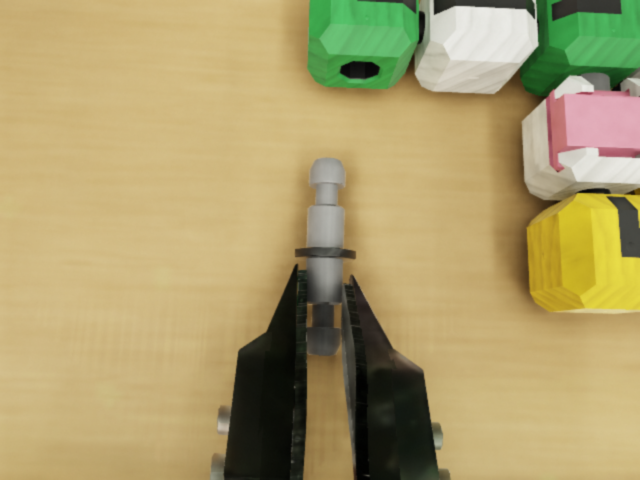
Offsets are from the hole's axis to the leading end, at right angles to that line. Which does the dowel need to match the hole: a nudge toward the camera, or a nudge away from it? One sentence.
It needs a nudge toward the camera.

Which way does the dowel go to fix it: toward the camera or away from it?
Toward the camera, 2 mm.

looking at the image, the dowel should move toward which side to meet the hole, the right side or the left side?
the right side

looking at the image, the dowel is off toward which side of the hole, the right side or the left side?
the left side
